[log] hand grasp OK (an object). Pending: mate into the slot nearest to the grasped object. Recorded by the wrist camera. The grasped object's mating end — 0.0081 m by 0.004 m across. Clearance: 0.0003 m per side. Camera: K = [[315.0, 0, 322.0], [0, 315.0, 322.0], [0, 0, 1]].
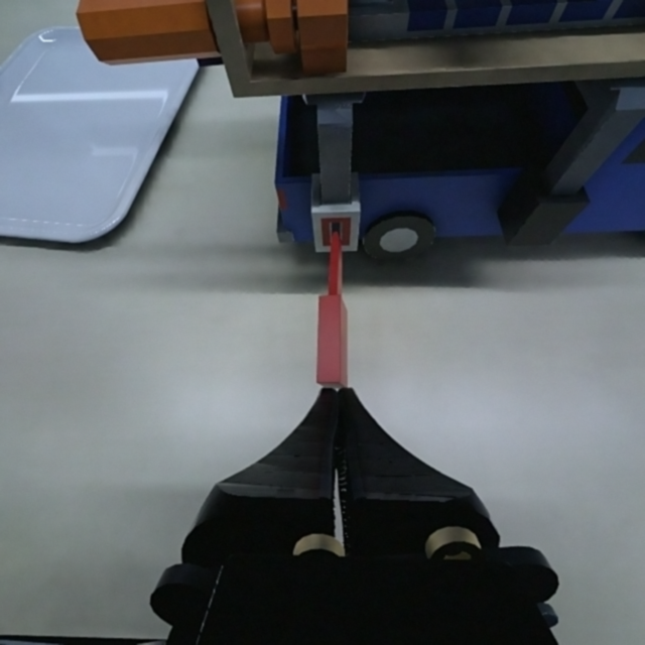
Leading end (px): [336, 235]
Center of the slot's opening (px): [336, 232]
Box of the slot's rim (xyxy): [330, 223, 341, 240]
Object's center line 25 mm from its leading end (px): [336, 282]
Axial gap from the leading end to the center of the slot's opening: 3.8 mm
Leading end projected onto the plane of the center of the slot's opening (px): [336, 228]
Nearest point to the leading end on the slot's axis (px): [336, 238]
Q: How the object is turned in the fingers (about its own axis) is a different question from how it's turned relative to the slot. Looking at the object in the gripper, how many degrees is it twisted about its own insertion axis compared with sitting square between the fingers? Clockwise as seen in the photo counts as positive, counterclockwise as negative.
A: -11°
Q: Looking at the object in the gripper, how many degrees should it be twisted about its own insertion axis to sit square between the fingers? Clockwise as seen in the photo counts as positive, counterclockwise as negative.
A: 11°
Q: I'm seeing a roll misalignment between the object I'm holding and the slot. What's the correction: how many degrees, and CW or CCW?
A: 11° CW
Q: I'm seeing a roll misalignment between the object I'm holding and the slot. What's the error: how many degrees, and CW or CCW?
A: 11° CCW
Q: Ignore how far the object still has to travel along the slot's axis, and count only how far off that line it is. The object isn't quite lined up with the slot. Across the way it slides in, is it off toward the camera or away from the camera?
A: toward
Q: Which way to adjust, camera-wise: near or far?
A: Far.
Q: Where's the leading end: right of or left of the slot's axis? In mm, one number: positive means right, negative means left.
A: 0.2
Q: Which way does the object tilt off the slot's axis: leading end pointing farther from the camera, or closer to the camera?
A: Closer
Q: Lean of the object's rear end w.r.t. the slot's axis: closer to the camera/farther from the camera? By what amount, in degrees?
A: 4 degrees farther
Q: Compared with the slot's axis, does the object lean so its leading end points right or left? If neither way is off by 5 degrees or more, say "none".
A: none
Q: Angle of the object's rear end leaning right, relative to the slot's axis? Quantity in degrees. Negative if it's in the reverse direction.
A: -1
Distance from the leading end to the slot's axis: 2.6 mm
